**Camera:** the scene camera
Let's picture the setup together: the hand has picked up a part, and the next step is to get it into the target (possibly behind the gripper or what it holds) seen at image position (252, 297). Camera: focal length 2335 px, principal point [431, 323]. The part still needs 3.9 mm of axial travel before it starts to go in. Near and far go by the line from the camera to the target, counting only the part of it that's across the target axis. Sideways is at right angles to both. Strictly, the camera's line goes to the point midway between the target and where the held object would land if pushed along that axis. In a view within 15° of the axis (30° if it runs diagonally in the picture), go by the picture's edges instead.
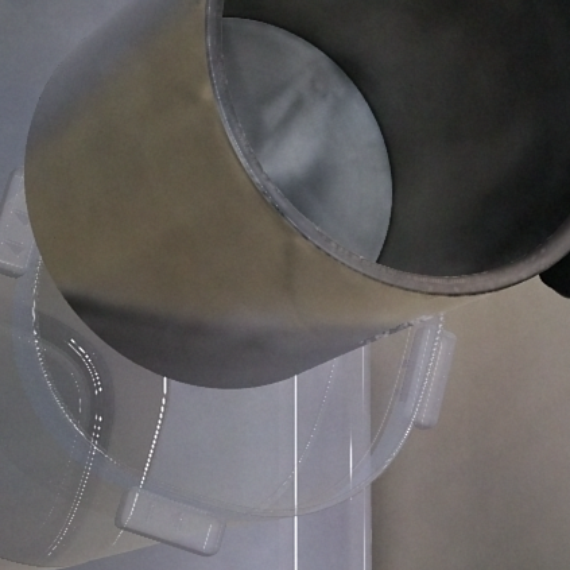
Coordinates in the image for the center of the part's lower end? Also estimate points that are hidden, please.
[216, 192]
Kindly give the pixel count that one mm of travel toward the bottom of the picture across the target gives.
5.7
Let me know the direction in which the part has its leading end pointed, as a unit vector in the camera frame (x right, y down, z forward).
[-0.47, 0.19, 0.86]
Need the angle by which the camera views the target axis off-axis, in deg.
26°
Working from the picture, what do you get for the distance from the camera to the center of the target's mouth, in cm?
41.1 cm
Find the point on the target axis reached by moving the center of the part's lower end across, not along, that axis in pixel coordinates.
[261, 292]
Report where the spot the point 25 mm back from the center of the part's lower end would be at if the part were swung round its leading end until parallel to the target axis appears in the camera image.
[275, 157]
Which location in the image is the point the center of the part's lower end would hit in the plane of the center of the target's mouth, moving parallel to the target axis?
[208, 197]
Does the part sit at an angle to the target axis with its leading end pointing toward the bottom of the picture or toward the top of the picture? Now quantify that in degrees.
Down, 1°
